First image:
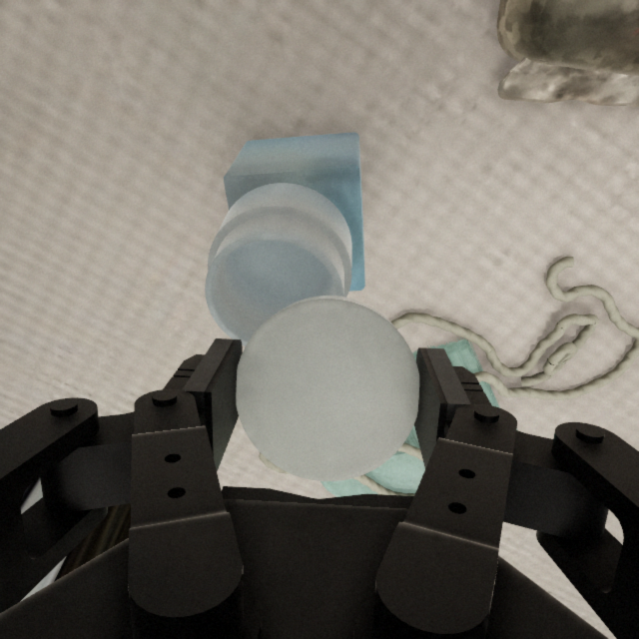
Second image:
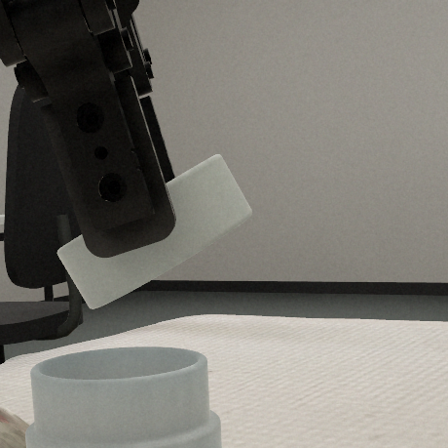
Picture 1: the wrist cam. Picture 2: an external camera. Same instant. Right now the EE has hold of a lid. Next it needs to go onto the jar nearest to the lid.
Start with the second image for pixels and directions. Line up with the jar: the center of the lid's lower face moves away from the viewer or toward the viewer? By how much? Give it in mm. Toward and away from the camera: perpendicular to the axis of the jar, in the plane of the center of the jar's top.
17.7 mm toward

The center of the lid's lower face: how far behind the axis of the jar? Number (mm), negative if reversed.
17.7

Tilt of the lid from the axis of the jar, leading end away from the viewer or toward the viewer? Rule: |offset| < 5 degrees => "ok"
ok

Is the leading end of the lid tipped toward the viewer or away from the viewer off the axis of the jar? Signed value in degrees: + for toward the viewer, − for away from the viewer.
2

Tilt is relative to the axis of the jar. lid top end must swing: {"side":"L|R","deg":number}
{"side":"R","deg":27}

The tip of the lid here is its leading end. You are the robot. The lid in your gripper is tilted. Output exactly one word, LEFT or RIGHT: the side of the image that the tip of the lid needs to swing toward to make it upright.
LEFT

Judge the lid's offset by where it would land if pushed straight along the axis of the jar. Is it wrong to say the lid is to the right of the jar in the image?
No

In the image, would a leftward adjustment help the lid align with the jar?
Yes
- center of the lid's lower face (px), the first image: (328, 378)
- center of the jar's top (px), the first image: (273, 298)
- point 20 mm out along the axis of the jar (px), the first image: (265, 332)
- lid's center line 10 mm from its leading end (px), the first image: (327, 385)
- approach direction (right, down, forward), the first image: [0.05, -0.53, 0.84]
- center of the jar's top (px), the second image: (118, 362)
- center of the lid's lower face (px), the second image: (171, 261)
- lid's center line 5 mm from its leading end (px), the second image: (161, 245)
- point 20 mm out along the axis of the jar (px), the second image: (113, 283)
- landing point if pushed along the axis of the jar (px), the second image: (175, 346)
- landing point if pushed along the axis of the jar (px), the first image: (331, 336)
